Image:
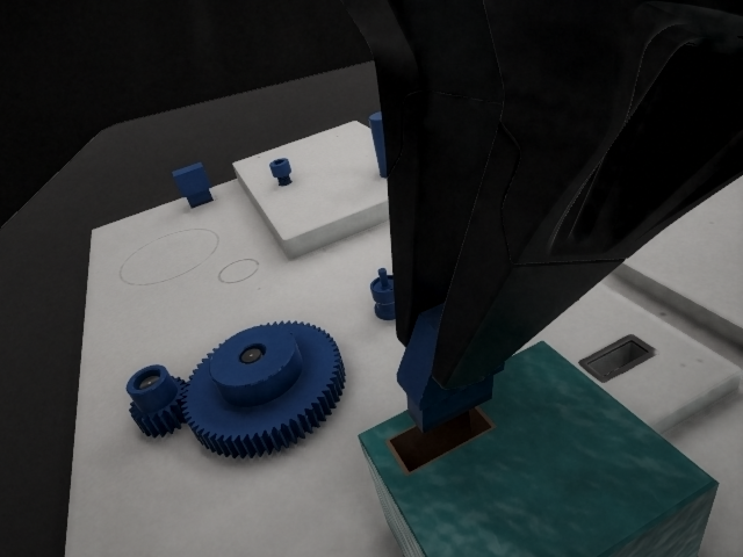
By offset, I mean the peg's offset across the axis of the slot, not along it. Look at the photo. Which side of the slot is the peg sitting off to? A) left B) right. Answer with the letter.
B
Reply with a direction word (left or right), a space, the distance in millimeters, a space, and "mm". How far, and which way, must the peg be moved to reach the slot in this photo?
left 3.5 mm
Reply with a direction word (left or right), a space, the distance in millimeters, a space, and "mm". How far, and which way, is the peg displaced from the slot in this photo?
right 3.5 mm
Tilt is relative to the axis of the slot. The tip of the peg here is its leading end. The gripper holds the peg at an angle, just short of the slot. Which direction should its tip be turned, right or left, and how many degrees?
Right, 7 degrees
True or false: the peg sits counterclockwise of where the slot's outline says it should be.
True.
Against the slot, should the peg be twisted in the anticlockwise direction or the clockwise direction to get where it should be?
clockwise
